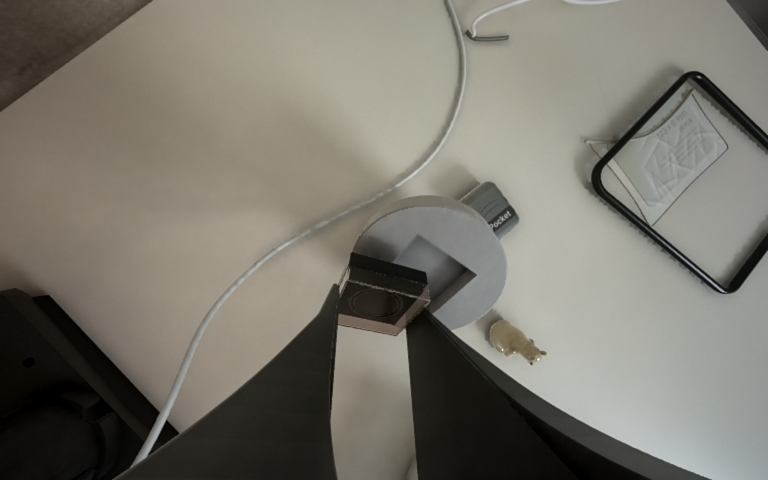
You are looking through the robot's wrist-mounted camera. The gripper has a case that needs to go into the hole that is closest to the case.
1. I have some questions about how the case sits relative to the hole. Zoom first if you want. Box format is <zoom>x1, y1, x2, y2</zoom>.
<zoom>180, 130, 530, 480</zoom>
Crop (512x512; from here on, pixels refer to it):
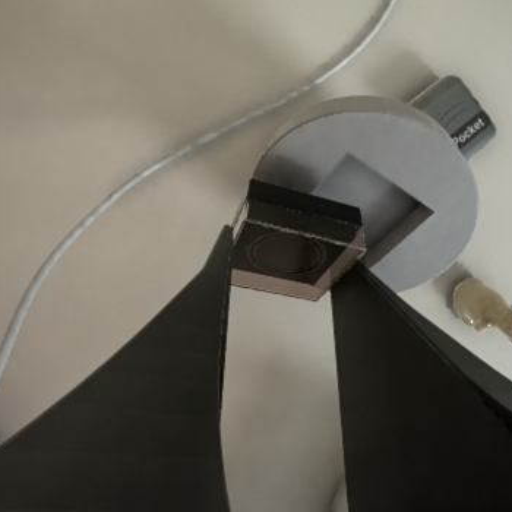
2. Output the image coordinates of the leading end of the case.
[287, 225]
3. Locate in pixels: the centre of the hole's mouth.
[357, 217]
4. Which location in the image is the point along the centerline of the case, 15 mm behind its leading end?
[286, 260]
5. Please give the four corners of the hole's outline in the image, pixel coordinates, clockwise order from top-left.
[347, 151], [436, 212], [365, 272], [285, 222]
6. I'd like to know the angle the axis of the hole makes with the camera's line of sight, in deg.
37 deg
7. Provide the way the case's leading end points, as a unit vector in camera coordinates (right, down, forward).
[0.02, -0.68, 0.74]
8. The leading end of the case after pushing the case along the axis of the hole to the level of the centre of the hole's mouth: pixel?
[292, 208]
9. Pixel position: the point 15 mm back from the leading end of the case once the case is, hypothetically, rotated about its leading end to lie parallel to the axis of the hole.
[280, 252]
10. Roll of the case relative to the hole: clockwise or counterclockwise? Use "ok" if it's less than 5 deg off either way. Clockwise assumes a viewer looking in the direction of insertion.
Counterclockwise
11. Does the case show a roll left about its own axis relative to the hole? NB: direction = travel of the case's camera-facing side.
Yes
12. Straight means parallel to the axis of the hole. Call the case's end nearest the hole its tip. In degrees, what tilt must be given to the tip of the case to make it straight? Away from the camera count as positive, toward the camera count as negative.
+15°
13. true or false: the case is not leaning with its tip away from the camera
true
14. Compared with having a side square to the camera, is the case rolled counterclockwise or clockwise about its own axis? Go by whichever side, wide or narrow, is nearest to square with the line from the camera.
Clockwise
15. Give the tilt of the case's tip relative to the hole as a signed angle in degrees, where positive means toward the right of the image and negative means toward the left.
-8°
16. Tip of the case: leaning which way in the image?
Left
